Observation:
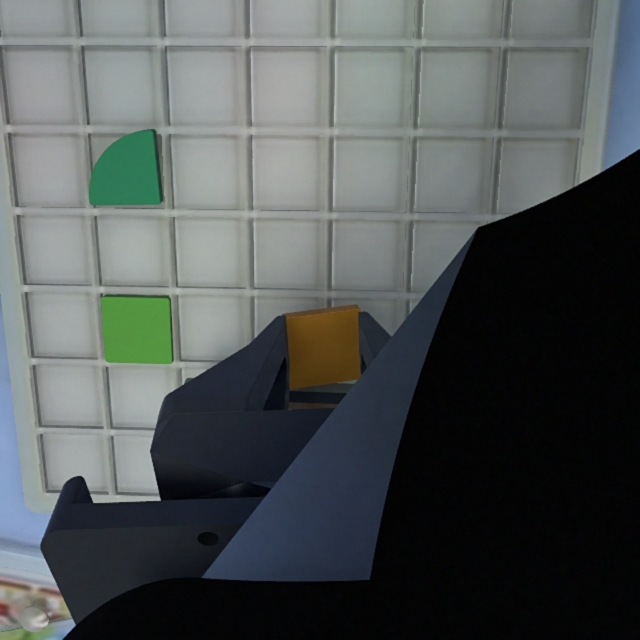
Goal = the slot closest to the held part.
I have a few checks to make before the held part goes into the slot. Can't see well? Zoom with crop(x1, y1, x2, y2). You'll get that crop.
crop(260, 280, 430, 450)
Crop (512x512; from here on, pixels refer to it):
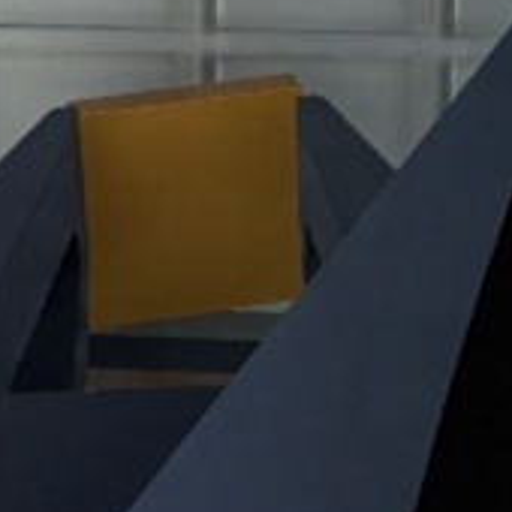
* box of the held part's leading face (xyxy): [81, 279, 315, 331]
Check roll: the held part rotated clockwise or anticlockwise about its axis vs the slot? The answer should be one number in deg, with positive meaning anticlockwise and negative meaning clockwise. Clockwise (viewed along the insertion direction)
14
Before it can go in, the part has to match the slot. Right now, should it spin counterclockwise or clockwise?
clockwise
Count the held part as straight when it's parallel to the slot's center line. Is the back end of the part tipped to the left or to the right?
left
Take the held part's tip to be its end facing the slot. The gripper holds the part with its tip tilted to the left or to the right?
The tip is tilted to the right.
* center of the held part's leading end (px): (198, 304)
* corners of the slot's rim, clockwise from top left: (70, 333), (321, 342), (320, 377), (64, 367)
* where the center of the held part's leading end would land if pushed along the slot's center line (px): (198, 320)
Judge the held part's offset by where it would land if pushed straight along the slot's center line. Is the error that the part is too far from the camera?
Yes
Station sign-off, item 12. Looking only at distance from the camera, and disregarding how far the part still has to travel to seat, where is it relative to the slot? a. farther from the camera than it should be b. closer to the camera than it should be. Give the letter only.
a
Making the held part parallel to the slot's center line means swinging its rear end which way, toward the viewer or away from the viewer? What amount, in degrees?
toward, 3°
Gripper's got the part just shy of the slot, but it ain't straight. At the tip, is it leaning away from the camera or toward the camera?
Toward
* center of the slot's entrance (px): (193, 354)
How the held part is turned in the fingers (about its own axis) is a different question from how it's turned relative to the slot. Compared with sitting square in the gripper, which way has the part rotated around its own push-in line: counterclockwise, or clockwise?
It has rotated counterclockwise, by 10 degrees.
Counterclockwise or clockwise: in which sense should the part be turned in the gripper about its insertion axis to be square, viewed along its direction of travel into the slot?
Clockwise
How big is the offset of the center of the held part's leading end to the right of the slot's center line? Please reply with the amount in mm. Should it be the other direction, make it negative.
0.5
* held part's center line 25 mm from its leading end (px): (184, 102)
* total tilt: 5°
